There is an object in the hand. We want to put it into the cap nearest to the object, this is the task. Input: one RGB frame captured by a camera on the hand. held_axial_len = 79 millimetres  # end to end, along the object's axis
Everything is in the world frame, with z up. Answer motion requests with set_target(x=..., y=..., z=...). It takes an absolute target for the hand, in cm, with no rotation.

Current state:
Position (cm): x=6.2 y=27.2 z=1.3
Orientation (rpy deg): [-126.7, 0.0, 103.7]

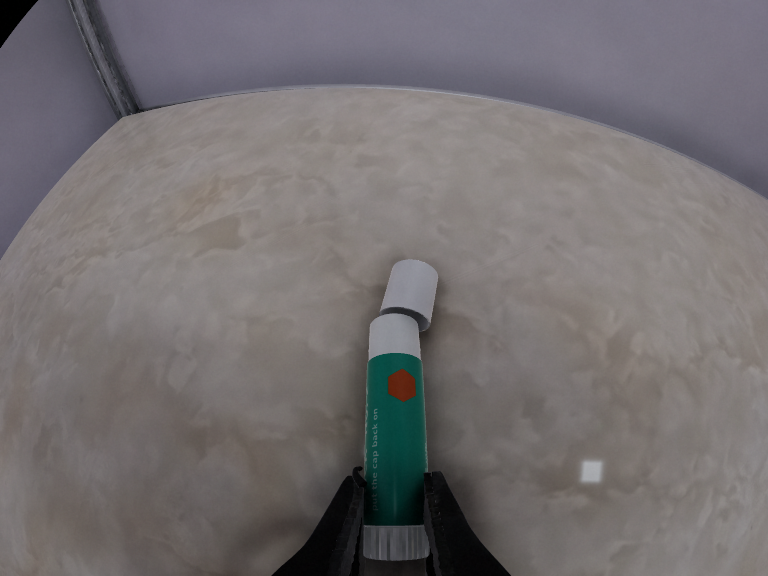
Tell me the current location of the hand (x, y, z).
x=6.2 y=27.2 z=1.3
